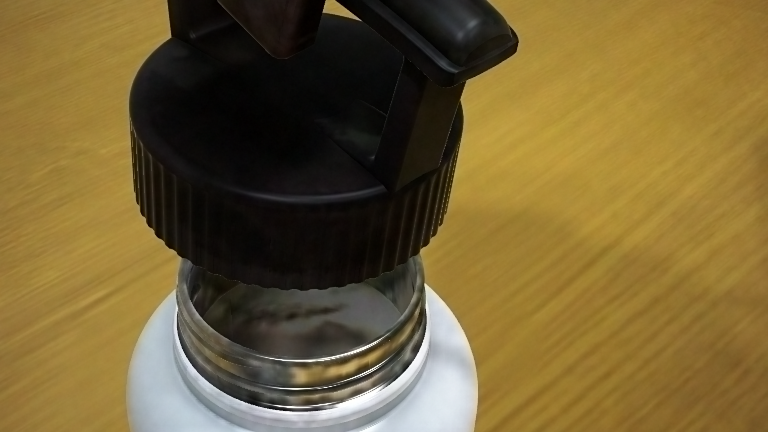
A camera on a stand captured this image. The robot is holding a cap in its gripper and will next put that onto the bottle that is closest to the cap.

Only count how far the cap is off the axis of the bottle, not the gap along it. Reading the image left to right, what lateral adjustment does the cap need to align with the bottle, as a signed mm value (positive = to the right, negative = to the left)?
+2.1 mm

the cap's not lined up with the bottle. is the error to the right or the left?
to the left

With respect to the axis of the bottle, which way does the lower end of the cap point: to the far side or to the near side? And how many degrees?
0.5° to the far side

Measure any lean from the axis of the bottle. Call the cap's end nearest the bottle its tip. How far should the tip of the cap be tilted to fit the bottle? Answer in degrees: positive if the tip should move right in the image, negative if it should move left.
+2.9°

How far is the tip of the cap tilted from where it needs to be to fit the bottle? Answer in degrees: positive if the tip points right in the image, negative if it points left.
-2.9°

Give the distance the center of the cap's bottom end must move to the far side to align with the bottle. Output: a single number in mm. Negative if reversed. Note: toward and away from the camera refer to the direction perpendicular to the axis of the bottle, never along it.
2.3

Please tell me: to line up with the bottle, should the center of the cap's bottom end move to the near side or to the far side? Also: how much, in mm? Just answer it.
2.3 mm to the far side

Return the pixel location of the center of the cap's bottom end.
[293, 181]

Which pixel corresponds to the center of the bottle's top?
[302, 268]

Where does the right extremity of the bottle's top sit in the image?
[426, 268]

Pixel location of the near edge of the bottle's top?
[302, 363]

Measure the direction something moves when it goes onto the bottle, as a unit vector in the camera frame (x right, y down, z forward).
[-0.05, 0.75, 0.66]

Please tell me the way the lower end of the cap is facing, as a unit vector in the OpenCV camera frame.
[-0.10, 0.75, 0.66]

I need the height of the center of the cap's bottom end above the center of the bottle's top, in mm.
28.6

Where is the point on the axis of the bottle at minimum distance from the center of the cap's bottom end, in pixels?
[303, 174]

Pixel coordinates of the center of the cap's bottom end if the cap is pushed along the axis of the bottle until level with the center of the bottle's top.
[293, 275]
